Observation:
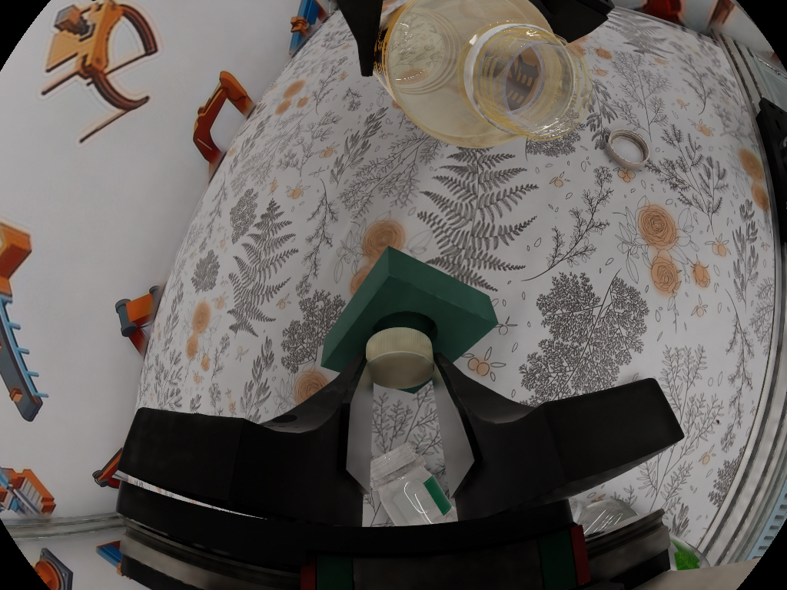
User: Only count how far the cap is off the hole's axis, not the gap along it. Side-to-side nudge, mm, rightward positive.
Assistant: 2.9 mm

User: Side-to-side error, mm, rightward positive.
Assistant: -2.9 mm

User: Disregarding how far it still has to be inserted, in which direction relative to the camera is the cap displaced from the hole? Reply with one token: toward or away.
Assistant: away
